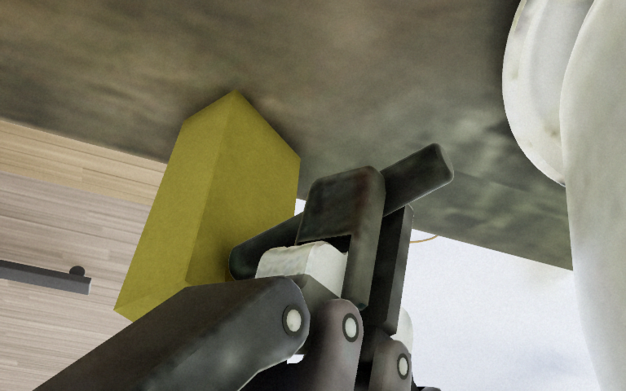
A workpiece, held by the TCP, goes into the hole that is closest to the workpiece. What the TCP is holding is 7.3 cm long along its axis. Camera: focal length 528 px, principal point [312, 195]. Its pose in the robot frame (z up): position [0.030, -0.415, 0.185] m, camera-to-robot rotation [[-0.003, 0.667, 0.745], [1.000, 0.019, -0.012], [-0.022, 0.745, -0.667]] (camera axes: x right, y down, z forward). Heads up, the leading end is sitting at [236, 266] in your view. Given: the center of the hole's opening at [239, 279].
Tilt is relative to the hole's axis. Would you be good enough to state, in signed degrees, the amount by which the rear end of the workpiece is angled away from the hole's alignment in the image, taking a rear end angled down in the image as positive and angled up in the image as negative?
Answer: -4°

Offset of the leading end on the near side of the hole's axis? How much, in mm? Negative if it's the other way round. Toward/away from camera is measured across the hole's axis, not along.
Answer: +0.3

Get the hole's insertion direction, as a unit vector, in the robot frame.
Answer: [0.58, -0.81, 0.00]

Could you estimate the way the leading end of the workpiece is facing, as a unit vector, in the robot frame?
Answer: [0.61, -0.79, 0.05]
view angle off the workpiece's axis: 54°
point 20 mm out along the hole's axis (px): [290, 259]
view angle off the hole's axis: 53°
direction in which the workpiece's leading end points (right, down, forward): [-0.79, 0.43, 0.43]
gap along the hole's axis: 1.1 mm
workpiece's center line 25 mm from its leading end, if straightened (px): [301, 239]
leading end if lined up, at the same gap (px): [242, 278]
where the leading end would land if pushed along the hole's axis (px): [234, 267]
